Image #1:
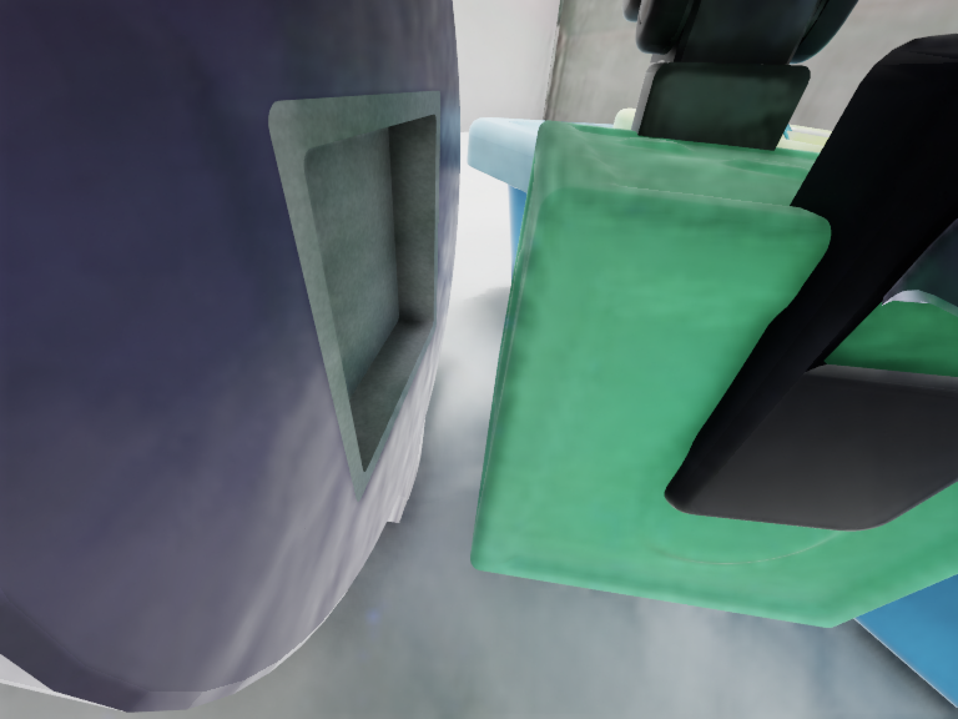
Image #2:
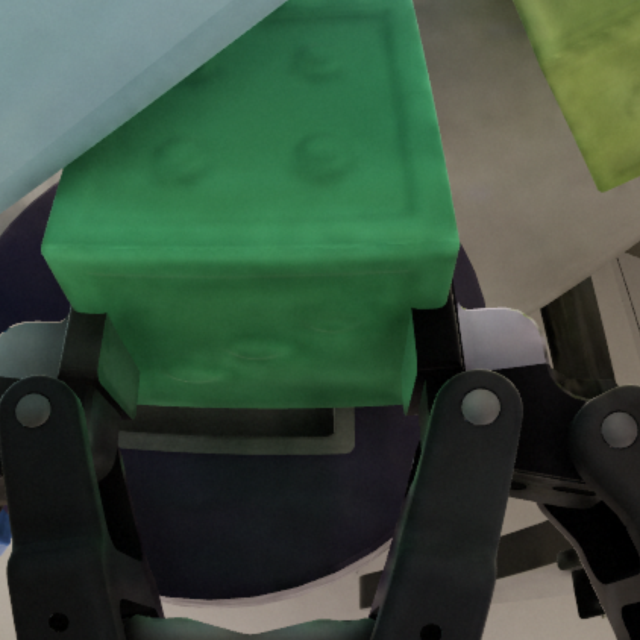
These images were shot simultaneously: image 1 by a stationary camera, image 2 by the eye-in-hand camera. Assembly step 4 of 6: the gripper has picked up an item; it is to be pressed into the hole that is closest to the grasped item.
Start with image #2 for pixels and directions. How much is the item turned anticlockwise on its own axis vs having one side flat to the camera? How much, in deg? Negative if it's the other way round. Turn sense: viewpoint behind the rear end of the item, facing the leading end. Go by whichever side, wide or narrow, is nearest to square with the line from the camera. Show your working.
Across its leading end, its midline runs from (147, 288) to (410, 284)
Square to the camera, that would run from (146, 300) to (408, 273)
So it's rolled about 6° clockwise
=> -6
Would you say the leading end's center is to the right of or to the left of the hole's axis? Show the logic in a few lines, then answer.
Leading end at (277, 289), hole at (212, 324)
Gap along the axis ≈ 22.9 mm
Pushed straight in, it lands at (281, 338)
Its miss has a component of 66.4 px to the right
Scale that way ≈ 4.33 px/mm
Offset = 66.4 / 4.33 = 15.3 mm
=> right
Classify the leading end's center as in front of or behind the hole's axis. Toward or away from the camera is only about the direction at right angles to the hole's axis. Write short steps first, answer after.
Image #2: leading end at (277, 289), hole at (212, 324)
Image #1: leading end at (505, 327), hole at (402, 283)
Let g be the gap along the axis, d the offset away from image #2's camera, and s the offset to the right in image #2
s ≈ 15.3 mm
In image #2 it looks 3.9 mm out along the axis: 0.48 g + 0.88 d - 0.08 s = 3.9
In image #1 it looks 17.2 mm out along the axis: 0.96 g + 0.18 d - 0.23 s = 17.2
Solving: g = 22.8 mm, d = -6.6 mm
=> in front
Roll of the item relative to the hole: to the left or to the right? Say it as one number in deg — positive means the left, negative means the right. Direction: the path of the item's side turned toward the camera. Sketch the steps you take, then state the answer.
Across its leading end, its midline runs from (147, 288) to (410, 284)
Matched to the hole, that would run from (147, 289) to (410, 284)
So it's rolled about 0°
=> 0
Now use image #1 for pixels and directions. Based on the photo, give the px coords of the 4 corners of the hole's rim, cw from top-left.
(299, 150), (436, 113), (433, 324), (363, 475)
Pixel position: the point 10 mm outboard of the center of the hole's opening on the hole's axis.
(448, 290)
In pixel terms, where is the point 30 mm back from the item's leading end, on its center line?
(688, 356)
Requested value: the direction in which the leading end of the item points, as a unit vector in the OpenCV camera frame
[-0.99, -0.16, 0.04]
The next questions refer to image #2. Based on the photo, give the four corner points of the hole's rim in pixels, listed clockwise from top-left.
(113, 227), (330, 226), (335, 436), (75, 427)
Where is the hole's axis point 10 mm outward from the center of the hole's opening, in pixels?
(207, 304)
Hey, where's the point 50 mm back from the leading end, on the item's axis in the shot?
(260, 121)
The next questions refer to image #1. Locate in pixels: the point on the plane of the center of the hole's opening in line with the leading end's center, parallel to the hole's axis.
(371, 306)
